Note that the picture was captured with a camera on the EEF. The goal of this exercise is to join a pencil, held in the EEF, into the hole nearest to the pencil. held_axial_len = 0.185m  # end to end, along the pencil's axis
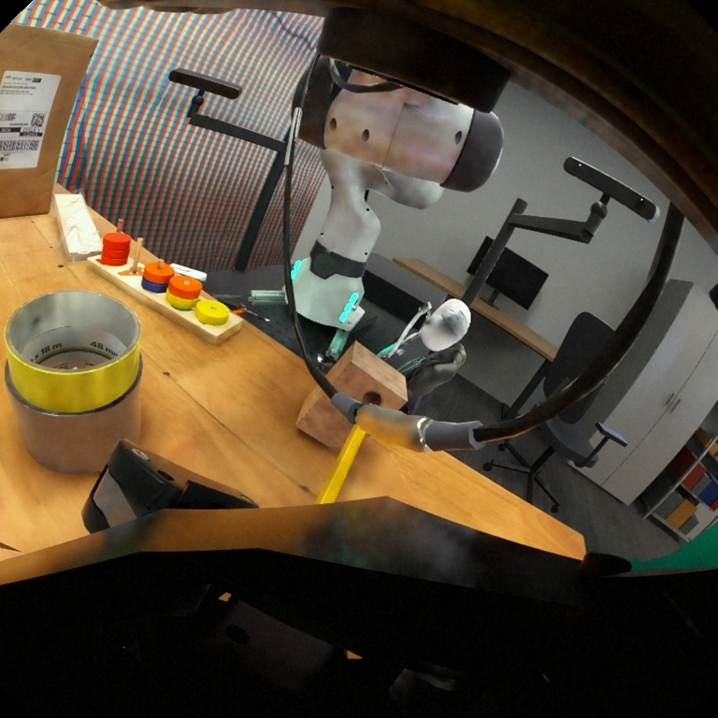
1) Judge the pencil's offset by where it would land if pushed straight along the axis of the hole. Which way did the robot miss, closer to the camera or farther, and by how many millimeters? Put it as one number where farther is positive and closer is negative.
+4 mm
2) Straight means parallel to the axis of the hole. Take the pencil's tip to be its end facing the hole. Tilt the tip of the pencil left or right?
Left
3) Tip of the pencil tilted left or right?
Right
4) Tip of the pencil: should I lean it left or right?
Left.
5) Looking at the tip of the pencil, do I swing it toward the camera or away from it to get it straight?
Away
